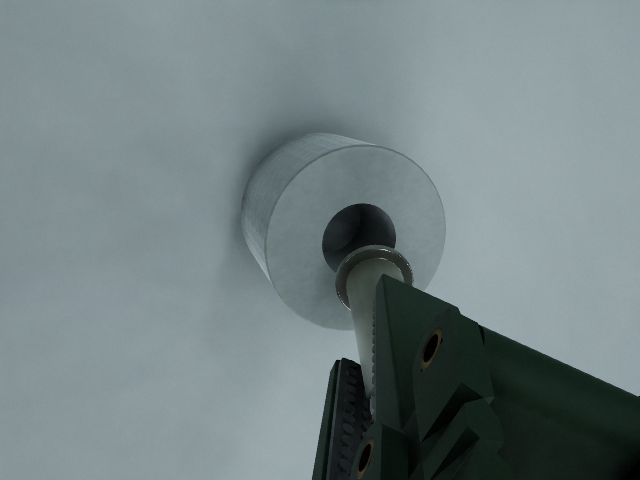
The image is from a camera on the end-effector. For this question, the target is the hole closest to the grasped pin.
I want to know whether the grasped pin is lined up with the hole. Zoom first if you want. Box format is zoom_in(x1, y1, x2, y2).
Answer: zoom_in(240, 150, 460, 370)
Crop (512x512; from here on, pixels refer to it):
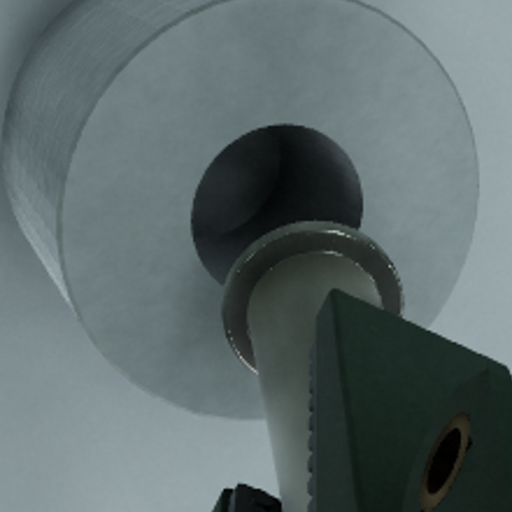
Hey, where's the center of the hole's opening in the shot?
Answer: (278, 214)
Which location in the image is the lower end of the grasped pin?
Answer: (310, 301)
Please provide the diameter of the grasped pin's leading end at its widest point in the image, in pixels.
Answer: 180
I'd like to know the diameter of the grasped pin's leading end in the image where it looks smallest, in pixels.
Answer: 159
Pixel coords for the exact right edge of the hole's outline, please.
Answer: (363, 207)
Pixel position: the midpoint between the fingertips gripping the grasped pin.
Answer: (355, 458)
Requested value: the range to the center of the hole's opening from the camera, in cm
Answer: 21.0 cm
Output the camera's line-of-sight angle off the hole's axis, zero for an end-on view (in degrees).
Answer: 25
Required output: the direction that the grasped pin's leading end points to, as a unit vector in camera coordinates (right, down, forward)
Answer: [-0.04, -0.39, 0.92]
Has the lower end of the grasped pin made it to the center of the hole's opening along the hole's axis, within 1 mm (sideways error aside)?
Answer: No
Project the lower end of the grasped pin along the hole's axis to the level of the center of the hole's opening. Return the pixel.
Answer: (271, 268)
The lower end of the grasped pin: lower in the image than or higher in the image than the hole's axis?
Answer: Lower
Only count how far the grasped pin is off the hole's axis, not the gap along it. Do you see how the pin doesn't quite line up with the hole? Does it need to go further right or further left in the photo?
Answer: It needs to go further right.
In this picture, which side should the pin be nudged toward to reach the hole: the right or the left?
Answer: It should be nudged toward the right.
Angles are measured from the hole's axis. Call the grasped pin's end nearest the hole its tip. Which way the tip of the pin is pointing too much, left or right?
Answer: It points too much to the right.
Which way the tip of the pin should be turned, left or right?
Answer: It should be turned to the left.
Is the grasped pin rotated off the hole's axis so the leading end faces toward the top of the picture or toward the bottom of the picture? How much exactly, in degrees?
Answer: 8 deg up
